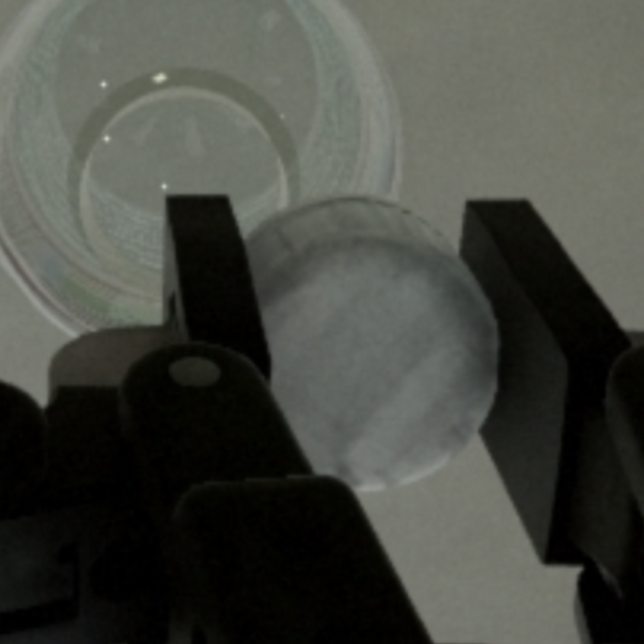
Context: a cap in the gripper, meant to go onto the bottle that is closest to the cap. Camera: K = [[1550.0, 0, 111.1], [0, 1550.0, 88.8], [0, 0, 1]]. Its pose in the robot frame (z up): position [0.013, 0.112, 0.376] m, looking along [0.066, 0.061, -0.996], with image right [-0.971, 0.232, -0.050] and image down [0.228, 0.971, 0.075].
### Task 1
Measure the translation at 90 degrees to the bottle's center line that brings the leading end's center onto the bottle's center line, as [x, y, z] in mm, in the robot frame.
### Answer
[14.5, -14.7, 0.0]
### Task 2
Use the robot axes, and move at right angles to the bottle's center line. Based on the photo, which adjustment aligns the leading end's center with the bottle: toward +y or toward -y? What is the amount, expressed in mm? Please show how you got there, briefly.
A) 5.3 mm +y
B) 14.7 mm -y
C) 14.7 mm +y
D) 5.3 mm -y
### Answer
Move to the right ≈ -17.5 mm, along [-0.97, 0.23, 0.00]
Move toward the bottom of the picture ≈ -11.0 mm, along [0.23, 0.97, 0.00]
y: -17.5 × 0.23 + -11.0 × 0.97 = -14.7 mm
So: B
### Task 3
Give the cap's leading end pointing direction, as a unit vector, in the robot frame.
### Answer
[0.04, -0.15, -0.99]
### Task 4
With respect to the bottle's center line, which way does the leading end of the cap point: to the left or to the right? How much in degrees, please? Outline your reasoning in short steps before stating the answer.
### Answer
Leading end at (342, 317)
10 mm back along its center line: (359, 351)
If it were straight, that would be at (352, 339)
The difference has a component of 7.5 px to the right
At about 9.78 px/mm, that's 7.5 / 9.78 = 0.8 mm
Its tail end leans asin(0.8 / 10) = 5° that way, so its leading end points to the left
So: Left, 5 degrees
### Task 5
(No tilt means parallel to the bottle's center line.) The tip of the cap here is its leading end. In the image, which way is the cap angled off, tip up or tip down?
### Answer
Tip up
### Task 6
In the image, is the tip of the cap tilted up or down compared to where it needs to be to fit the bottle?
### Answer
up
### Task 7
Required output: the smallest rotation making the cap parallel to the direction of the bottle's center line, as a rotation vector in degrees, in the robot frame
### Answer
[8, 2, 0]
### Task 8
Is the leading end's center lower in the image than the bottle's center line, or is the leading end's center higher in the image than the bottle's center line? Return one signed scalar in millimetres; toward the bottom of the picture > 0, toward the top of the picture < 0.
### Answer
+11.0
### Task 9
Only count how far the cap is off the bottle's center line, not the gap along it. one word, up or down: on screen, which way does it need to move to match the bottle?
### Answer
up
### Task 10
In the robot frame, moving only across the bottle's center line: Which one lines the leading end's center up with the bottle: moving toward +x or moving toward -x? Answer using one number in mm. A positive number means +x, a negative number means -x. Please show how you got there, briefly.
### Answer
Move to the right ≈ -17.5 mm, along [-0.97, 0.23, 0.00]
Move toward the bottom of the picture ≈ -11.0 mm, along [0.23, 0.97, 0.00]
x: -17.5 × -0.97 + -11.0 × 0.23 = 14.4 mm
So: +14.4
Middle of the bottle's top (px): (183, 184)
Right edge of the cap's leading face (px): (472, 315)
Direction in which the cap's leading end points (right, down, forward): [-0.03, -0.21, 0.98]
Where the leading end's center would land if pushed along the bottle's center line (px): (322, 271)
